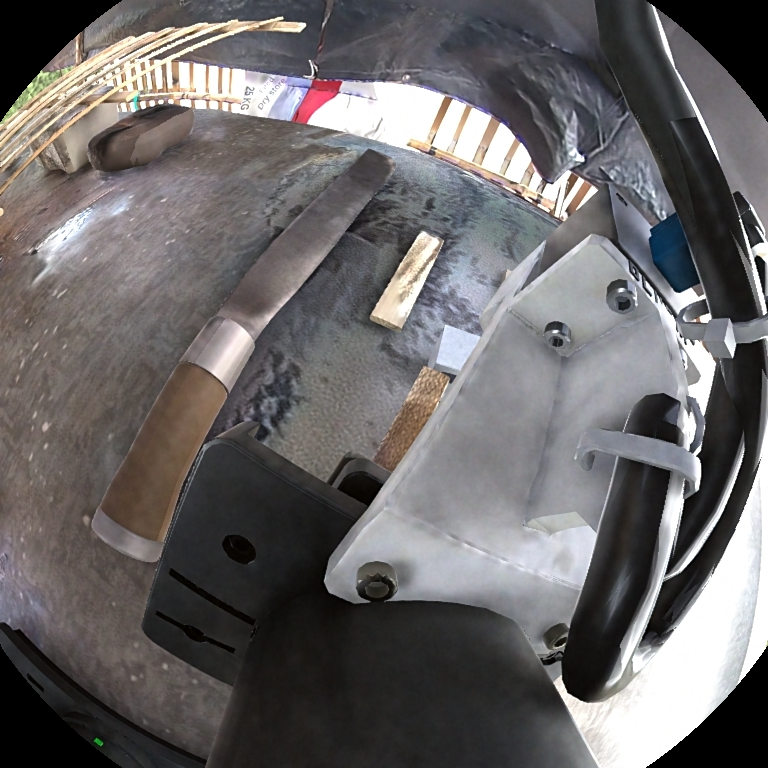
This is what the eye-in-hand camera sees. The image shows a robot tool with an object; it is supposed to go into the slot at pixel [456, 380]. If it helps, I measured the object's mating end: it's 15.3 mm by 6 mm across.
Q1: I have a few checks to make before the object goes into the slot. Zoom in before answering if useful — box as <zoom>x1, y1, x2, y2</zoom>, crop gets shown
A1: <zoom>330, 290, 520, 480</zoom>
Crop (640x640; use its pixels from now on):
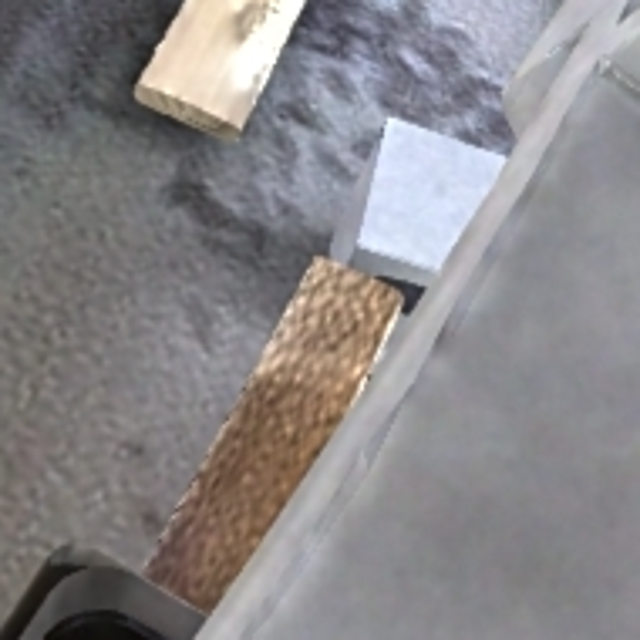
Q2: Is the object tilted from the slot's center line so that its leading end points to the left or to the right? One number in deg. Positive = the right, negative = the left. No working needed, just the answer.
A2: 12.4
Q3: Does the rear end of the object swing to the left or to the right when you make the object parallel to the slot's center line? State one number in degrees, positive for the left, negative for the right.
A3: -12.4
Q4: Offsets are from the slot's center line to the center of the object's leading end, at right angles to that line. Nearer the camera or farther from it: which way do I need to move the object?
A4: Farther from it.
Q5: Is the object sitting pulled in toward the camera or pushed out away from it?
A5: Pulled in toward the camera, 10 mm.
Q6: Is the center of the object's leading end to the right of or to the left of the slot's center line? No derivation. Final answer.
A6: Left
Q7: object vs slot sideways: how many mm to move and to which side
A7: 12 mm, right
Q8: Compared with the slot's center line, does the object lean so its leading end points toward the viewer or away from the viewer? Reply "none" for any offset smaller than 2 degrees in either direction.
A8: Toward
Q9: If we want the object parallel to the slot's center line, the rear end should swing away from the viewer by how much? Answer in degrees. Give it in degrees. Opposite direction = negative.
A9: -6.4
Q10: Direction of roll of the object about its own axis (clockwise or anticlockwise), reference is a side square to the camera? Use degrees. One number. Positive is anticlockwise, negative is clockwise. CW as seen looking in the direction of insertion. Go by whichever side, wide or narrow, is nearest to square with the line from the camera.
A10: 8.3
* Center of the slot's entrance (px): [427, 304]
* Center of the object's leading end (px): [358, 280]
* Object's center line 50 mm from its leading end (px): [209, 566]
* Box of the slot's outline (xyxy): [370, 279, 482, 331]
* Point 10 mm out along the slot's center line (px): [416, 356]
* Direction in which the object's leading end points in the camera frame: [0.47, -0.82, 0.32]
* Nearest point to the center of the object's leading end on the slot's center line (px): [422, 328]
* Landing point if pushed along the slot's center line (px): [364, 256]
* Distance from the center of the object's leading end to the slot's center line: 15 mm
